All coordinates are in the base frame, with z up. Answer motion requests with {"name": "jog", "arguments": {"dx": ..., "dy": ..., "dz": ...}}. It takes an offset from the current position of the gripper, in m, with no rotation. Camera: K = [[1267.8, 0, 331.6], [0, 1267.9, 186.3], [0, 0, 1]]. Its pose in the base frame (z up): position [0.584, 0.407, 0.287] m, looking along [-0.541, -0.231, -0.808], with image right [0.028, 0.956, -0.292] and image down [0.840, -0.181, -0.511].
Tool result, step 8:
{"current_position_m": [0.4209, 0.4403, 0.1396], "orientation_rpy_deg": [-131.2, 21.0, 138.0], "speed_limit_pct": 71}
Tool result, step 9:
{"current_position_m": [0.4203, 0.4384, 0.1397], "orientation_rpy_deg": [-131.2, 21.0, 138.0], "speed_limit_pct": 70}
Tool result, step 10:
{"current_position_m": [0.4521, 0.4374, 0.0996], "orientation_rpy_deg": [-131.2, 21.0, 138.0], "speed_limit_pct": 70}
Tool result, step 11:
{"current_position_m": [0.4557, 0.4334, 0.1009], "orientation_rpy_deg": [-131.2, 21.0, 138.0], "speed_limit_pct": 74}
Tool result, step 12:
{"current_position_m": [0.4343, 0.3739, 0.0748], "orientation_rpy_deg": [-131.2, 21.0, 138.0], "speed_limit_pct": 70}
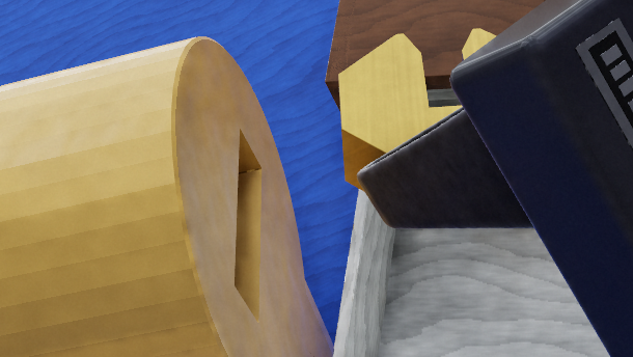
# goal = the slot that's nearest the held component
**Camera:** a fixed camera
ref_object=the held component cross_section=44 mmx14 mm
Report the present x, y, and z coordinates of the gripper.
[0.4343, 0.3739, 0.0748]
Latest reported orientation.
[-131.2, 21.0, 138.0]
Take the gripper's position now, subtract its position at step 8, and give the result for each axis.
[0.0134, -0.0664, -0.0648]
